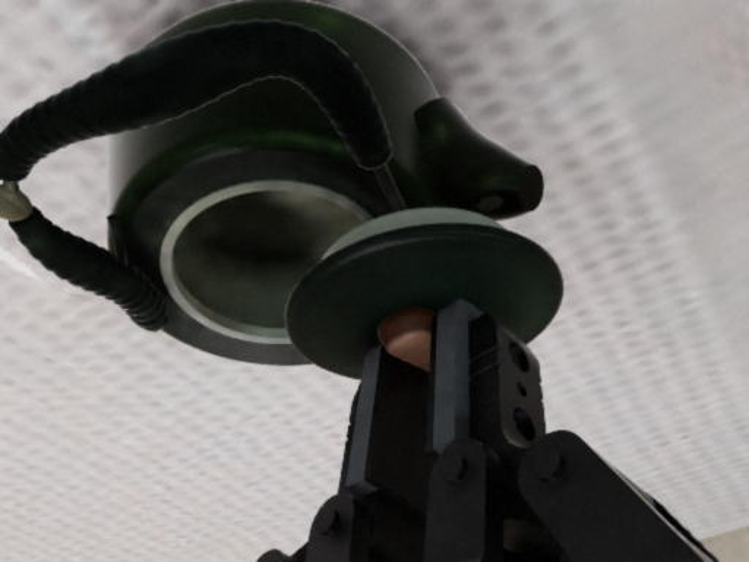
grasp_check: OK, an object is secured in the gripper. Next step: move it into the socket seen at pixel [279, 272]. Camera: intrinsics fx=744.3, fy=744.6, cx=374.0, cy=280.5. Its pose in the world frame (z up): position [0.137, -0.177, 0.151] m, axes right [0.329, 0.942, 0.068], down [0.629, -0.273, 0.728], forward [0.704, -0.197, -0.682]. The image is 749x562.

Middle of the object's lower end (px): [417, 271]
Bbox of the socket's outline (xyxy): [171, 191, 383, 338]
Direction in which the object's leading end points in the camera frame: [-0.10, -0.82, 0.56]
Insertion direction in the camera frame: [-0.07, -0.73, 0.68]
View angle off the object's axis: 55°
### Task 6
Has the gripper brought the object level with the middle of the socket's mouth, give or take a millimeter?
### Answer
No
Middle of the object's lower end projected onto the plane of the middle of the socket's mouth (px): [410, 226]
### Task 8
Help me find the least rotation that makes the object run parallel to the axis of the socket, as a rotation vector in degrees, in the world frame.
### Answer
[-1, -9, 0]
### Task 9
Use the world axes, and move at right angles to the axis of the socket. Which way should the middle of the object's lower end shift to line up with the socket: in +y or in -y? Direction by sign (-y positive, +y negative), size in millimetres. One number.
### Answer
35.9
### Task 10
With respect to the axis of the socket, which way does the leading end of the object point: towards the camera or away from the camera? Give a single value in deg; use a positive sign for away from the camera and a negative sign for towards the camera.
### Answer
-9
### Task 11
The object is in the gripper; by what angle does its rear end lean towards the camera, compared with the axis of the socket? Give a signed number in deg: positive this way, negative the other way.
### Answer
-9
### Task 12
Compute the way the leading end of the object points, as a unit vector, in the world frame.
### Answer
[-0.15, 0.02, -0.99]
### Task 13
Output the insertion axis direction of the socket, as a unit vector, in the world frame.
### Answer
[0.00, 0.00, -1.00]
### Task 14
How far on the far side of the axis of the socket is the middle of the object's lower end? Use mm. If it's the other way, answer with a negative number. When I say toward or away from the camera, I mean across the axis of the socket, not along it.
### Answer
-13.4
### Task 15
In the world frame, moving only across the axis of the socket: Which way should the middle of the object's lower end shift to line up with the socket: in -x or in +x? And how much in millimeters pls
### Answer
1.9 mm +x
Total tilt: 9°
